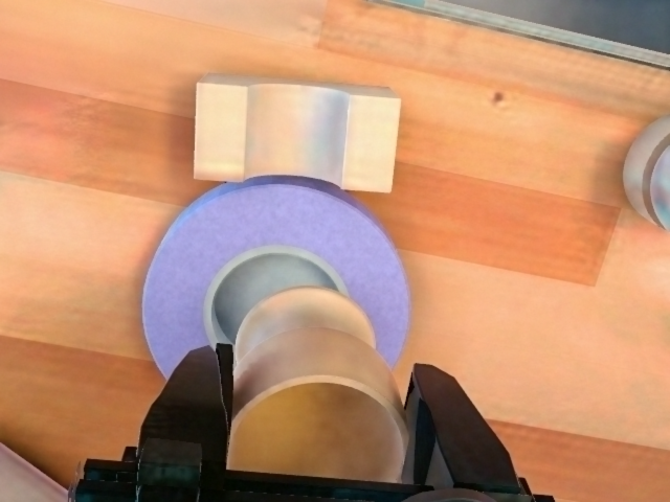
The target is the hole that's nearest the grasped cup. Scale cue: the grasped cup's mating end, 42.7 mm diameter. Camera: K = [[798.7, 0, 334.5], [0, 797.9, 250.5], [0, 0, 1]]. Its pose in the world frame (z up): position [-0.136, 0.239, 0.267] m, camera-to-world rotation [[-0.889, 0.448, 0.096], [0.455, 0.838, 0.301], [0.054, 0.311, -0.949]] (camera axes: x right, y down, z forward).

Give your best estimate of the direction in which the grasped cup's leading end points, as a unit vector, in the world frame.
[0.00, -0.07, -1.00]

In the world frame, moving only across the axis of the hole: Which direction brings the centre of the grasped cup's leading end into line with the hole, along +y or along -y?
-y

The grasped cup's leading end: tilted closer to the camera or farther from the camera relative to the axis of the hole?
Closer

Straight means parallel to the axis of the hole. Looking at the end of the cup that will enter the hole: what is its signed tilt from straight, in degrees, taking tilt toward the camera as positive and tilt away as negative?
3.4°

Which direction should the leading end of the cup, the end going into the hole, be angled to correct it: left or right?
right

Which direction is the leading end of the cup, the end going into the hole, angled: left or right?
left
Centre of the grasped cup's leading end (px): (305, 348)
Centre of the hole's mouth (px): (277, 315)
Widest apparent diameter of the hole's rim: 133 px
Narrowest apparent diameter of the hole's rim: 122 px
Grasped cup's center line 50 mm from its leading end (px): (315, 445)
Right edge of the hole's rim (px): (343, 314)
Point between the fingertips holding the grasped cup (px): (318, 398)
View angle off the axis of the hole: 22.7 degrees
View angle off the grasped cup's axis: 28.6 degrees
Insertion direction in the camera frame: [-0.05, -0.31, 0.95]
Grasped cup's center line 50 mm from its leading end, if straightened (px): (309, 435)
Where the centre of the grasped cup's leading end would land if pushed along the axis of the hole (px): (304, 315)
